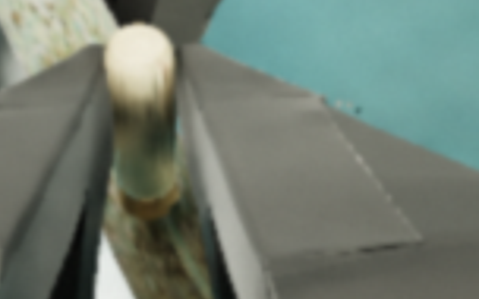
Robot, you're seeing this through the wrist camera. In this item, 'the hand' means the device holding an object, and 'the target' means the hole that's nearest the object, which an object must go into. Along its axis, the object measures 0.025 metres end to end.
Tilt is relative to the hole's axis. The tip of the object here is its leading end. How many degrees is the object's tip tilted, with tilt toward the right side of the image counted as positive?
4°

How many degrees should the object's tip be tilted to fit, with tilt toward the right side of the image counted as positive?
-4°

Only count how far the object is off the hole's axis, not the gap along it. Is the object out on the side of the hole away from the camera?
No

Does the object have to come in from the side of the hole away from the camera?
No

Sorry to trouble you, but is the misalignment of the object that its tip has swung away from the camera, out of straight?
No
